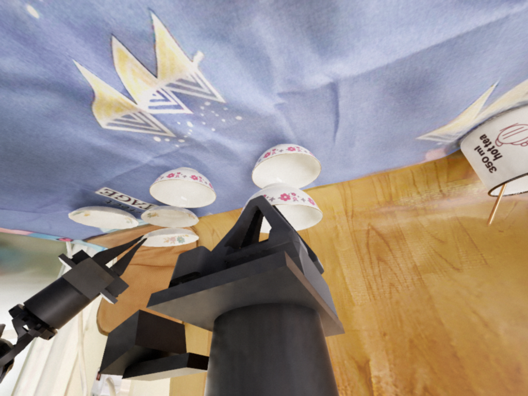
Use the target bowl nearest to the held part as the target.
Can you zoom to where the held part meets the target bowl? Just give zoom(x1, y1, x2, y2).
zoom(180, 60, 360, 240)
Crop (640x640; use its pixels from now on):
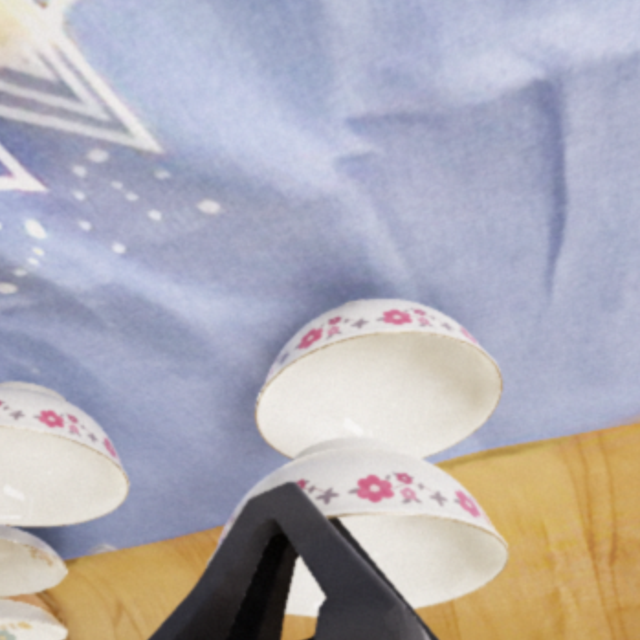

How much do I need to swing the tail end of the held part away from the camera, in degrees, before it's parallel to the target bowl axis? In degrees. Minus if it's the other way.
1

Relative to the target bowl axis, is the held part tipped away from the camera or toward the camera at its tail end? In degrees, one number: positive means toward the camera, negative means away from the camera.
1

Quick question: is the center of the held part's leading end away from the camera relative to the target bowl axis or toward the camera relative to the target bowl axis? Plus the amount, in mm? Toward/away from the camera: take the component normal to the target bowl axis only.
17 mm toward

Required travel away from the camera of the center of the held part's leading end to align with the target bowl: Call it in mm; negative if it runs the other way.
17

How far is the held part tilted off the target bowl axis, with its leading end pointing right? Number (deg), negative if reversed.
2

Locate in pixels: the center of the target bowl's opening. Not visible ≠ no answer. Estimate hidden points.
[377, 411]

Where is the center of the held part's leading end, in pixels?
[347, 466]

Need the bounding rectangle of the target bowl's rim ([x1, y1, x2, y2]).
[258, 334, 498, 467]

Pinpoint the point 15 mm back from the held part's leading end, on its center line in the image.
[350, 507]

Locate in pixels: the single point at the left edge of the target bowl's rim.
[261, 428]

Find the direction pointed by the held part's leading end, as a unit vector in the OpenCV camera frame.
[-0.03, -0.89, 0.45]

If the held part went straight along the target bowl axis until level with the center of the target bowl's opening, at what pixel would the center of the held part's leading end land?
[338, 391]

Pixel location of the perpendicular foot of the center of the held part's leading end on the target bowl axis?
[387, 483]

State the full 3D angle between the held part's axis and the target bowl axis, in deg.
2
